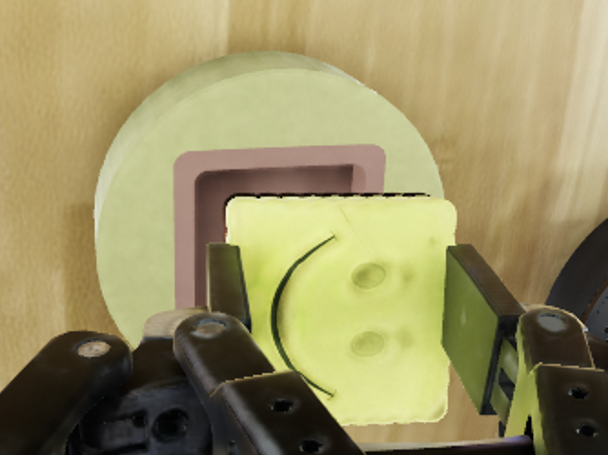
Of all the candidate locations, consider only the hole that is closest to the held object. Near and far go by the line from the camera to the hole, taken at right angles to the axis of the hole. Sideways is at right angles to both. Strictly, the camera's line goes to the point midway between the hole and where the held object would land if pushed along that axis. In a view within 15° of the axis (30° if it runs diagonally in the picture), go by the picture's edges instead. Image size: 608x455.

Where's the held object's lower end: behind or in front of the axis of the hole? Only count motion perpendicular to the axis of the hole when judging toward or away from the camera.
in front
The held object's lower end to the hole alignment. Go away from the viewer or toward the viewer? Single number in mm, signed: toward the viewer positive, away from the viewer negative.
-12.8
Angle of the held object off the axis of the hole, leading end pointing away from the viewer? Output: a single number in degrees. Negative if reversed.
19
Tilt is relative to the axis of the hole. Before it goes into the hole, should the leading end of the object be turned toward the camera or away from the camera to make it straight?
toward
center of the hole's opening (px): (279, 249)
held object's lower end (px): (328, 299)
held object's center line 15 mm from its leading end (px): (339, 311)
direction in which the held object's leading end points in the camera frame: [0.00, -0.12, 0.99]
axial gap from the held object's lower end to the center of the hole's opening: 59.0 mm
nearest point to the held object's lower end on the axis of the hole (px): (333, 345)
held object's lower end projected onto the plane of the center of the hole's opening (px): (273, 210)
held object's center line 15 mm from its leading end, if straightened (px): (347, 330)
